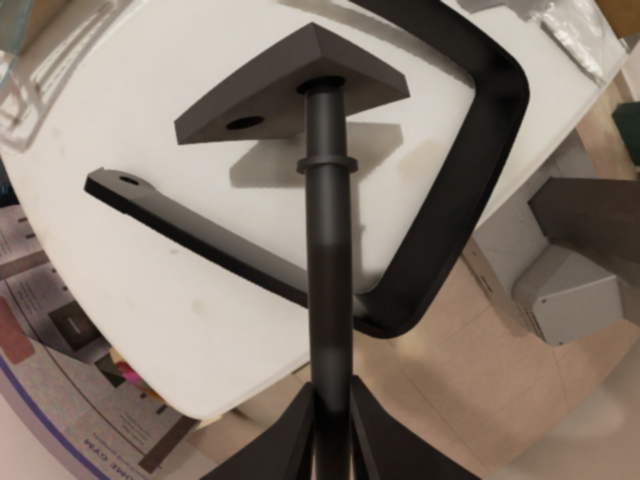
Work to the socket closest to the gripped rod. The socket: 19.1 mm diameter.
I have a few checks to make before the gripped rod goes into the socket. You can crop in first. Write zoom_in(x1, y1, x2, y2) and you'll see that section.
zoom_in(260, 50, 430, 220)
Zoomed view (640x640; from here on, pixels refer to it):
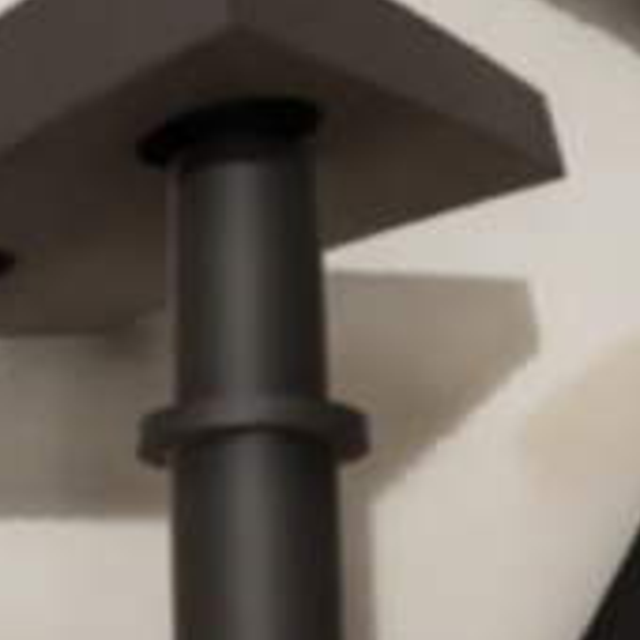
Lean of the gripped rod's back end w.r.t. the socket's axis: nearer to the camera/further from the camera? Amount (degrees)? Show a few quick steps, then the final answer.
If it were straight, the gripped rod would be seen about 72° from end-on
It's seen about 62° from end-on
Its back end leans 72 - 62 = 10° nearer to the camera, so its leading end points further from the camera
Final answer: 10° nearer
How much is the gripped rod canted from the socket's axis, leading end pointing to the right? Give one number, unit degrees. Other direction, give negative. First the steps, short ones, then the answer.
Leading end at (243, 168)
30 mm back along its center line: (253, 457)
If it were straight, that would be at (311, 458)
The difference has a component of 54.9 px to the left
At about 10.58 px/mm, that's 54.9 / 10.58 = 5.2 mm
Its back end leans asin(5.2 / 30) = 10° that way, so its leading end points to the right
Final answer: 10
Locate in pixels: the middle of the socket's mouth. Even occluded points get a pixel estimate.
(230, 134)
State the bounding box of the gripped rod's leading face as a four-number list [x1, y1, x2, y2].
[169, 133, 317, 200]
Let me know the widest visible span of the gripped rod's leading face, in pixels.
148
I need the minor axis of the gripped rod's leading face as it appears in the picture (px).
66
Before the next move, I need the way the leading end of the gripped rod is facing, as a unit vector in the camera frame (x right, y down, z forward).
[-0.03, -1.00, -0.01]
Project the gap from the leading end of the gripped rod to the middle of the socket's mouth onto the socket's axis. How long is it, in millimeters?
4.2 mm
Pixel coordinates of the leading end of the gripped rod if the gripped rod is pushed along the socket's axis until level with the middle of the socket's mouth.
(234, 130)
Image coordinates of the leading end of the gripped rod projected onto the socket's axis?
(239, 172)
